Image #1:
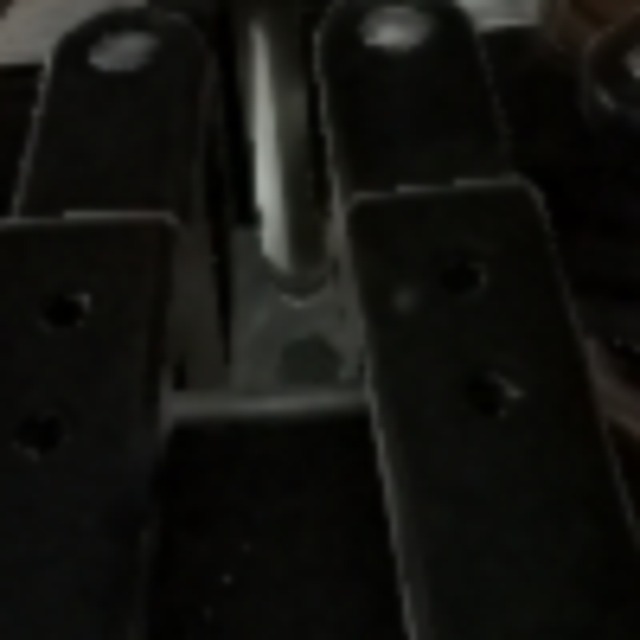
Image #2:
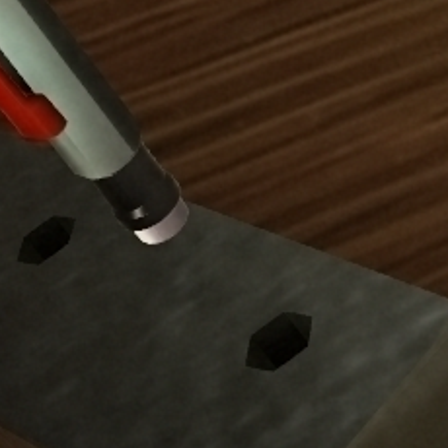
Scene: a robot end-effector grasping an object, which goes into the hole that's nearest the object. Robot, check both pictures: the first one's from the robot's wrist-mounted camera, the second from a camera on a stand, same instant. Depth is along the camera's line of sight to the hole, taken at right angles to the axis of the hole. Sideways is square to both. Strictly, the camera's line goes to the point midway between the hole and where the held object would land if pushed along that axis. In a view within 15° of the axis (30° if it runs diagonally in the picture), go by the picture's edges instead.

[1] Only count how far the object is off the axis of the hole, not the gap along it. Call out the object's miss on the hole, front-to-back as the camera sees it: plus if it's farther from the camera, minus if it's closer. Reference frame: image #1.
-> +3.0 mm

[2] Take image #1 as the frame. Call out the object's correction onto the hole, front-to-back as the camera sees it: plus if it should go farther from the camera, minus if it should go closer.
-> -3.0 mm

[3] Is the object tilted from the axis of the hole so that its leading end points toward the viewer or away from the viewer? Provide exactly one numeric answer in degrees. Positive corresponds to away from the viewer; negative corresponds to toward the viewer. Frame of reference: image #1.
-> +1
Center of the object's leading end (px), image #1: [302, 282]
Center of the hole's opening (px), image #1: [309, 368]
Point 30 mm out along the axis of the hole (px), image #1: [300, 274]
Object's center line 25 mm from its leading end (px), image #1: [293, 194]
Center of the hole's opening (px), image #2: [278, 341]
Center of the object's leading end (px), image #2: [165, 225]
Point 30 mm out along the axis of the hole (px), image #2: [143, 166]
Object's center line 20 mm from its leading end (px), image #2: [69, 100]
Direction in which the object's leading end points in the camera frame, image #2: [0.44, 0.70, 0.56]
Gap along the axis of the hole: 20.9 mm
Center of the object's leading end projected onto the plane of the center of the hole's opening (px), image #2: [258, 343]
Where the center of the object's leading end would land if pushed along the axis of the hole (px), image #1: [308, 346]
